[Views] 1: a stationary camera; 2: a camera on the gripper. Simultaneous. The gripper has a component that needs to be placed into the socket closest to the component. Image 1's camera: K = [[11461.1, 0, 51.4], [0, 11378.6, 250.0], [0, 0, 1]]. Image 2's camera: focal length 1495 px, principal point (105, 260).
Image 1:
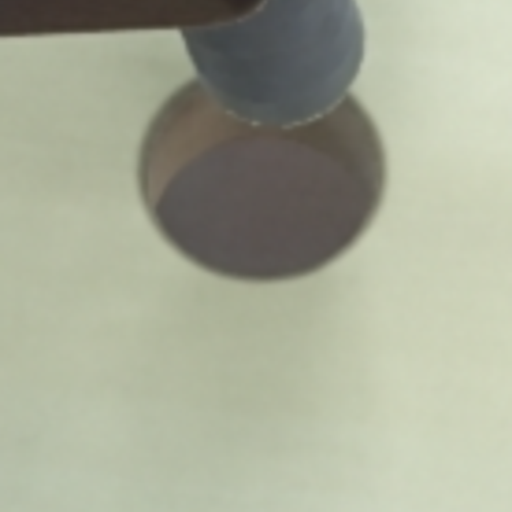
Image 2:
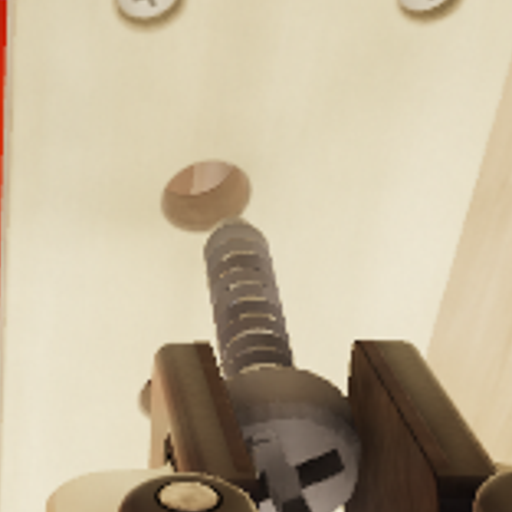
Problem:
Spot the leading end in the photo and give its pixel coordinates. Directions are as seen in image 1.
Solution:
(290, 74)
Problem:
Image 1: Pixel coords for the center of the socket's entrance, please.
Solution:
(261, 169)
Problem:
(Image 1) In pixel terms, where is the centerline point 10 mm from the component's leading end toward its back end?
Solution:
(265, 9)
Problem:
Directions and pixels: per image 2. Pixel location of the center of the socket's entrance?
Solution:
(206, 197)
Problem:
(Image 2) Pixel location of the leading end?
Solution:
(232, 233)
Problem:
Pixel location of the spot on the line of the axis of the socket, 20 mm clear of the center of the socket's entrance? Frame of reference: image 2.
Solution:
(237, 292)
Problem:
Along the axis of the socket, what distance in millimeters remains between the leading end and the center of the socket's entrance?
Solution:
6.6 mm
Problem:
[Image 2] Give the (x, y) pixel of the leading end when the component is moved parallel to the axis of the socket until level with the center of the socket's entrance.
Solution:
(222, 203)
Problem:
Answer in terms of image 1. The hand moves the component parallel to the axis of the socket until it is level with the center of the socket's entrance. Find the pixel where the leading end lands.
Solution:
(290, 130)
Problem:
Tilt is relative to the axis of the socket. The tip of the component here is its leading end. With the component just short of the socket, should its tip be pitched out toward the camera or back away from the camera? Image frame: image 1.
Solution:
Out toward the camera
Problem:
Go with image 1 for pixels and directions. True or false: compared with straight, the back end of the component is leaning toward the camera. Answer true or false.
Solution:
true
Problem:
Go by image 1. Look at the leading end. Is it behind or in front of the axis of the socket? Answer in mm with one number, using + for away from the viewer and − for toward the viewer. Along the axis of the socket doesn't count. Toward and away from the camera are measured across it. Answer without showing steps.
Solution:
2.4
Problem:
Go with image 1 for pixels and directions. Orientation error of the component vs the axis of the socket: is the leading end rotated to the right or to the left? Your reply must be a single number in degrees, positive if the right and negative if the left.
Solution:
7
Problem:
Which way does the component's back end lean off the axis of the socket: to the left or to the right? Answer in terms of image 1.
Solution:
left
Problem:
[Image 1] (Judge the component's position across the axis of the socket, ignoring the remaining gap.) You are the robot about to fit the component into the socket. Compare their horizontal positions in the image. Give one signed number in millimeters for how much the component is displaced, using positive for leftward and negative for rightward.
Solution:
-1.5 mm
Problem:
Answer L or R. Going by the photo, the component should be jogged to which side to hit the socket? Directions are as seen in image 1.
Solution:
L
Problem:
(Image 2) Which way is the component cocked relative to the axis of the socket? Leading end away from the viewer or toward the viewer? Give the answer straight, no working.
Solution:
away
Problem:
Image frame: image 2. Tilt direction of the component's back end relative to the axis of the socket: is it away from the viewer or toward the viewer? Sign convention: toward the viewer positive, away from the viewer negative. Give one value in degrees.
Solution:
9
